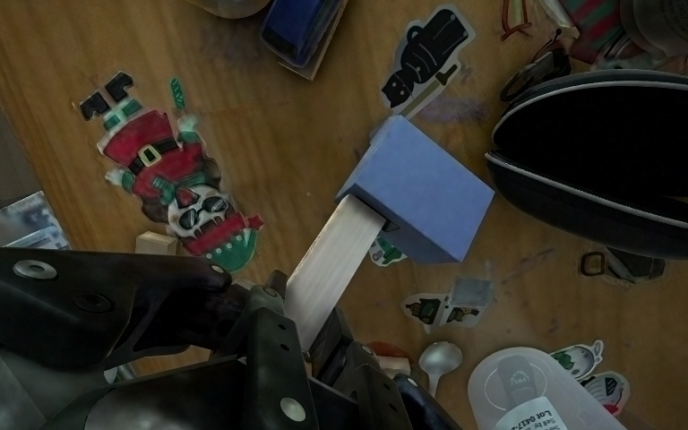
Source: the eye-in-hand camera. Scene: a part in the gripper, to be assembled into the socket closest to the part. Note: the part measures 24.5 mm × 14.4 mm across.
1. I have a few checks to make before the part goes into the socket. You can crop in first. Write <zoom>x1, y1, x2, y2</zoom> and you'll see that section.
<zoom>210, 110, 460, 360</zoom>
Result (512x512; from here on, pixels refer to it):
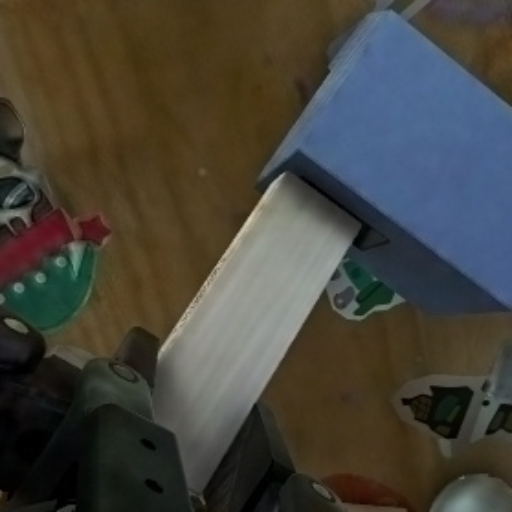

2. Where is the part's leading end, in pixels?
(316, 202)

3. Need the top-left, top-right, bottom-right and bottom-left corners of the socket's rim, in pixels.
(283, 192), (304, 178), (387, 240), (359, 248)

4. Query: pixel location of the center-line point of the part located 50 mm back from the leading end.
(212, 365)

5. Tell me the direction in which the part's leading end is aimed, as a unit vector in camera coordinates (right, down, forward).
[0.52, -0.79, 0.31]

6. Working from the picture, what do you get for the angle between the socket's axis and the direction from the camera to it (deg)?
68°

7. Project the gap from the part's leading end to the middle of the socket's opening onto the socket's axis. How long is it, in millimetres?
1.3 mm

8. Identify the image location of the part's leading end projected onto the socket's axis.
(331, 219)

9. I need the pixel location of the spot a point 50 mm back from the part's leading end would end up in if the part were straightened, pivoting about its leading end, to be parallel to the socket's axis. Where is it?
(213, 365)

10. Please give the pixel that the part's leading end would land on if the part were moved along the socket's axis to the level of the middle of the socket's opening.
(319, 198)

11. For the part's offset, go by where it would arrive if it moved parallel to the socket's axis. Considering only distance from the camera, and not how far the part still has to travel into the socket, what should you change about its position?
Move it farther from the camera

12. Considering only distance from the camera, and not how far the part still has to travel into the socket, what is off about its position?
It is too close to the camera

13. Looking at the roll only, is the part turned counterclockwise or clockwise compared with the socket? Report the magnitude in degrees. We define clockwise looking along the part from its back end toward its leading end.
counterclockwise, 1°

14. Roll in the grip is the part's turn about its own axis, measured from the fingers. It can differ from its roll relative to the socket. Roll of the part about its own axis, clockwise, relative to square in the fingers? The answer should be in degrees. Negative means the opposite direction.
-2

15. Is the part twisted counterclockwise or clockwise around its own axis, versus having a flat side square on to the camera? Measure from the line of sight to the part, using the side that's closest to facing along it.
clockwise

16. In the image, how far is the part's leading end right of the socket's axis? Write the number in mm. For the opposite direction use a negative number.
-5.8

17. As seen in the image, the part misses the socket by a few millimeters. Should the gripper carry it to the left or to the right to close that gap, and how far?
To the right, 5.8 mm
